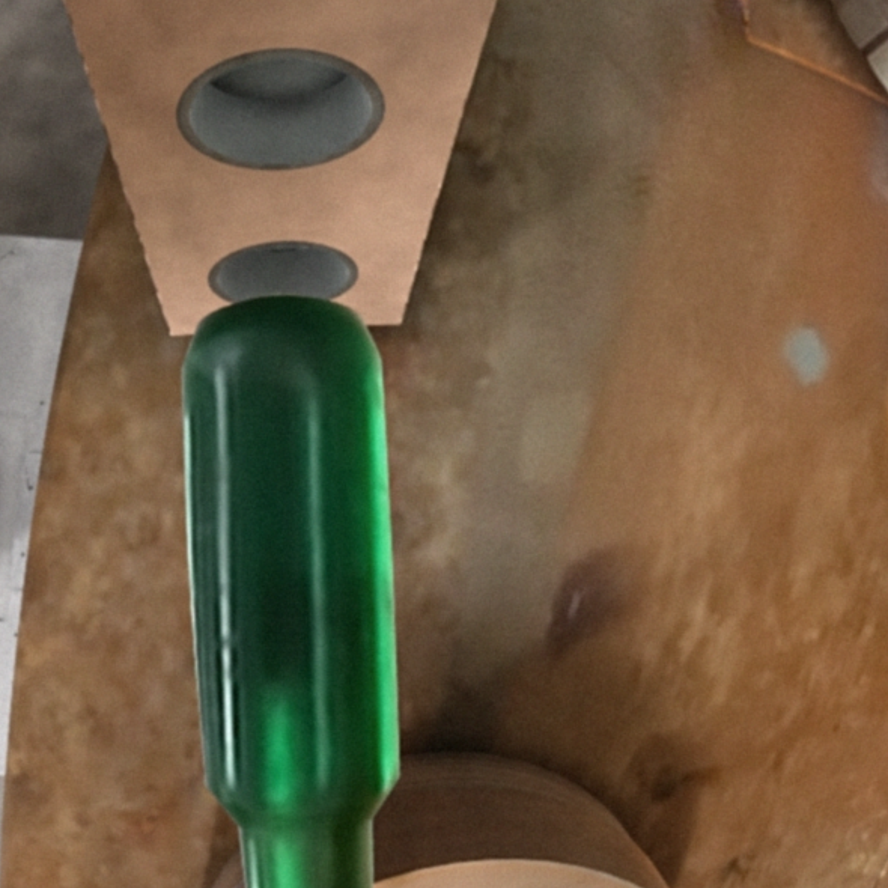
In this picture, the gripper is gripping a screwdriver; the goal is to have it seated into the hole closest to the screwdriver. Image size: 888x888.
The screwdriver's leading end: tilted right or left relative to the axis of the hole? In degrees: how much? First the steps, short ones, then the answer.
Leading end at [278, 304]
50 mm back along its center line: [297, 718]
If it were straight, that would be at [302, 721]
The difference has a component of 5.2 px left
At about 8.75 px/mm, that's 5.2 / 8.75 = 0.6 mm
Its rear end leans asin(0.6 / 50) = 1° that way, so its leading end points right
Answer: Right, 1°

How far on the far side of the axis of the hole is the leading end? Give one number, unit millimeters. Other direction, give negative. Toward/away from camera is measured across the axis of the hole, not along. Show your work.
Leading end at [278, 304], hole at [280, 114]
Gap along the axis ≈ 32.3 mm
Pushed straight in, it lands at [269, 103]
Its miss has a component of 11.2 px towards the camera
Scale that way ≈ 4.34 px/mm
Offset = 11.2 / 4.34 = 2.6 mm
Answer: -2.6

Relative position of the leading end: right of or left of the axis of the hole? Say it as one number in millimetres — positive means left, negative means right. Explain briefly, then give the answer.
Leading end at [278, 304], hole at [280, 114]
Gap along the axis ≈ 32.3 mm
Pushed straight in, it lands at [269, 103]
Its miss has a component of 11.2 px left
Scale that way ≈ 7.45 px/mm
Offset = 11.2 / 7.45 = 1.5 mm
Answer: +1.5

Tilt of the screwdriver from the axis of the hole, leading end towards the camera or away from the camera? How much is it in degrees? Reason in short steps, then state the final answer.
If it were straight, the screwdriver would be seen about 63° from end-on
It's seen about 69° from end-on
Its rear end leans 69 - 63 = 6° away from the camera, so its leading end points towards the camera
Answer: Towards, 6°

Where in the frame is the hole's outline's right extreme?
[372, 111]

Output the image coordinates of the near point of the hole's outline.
[278, 57]
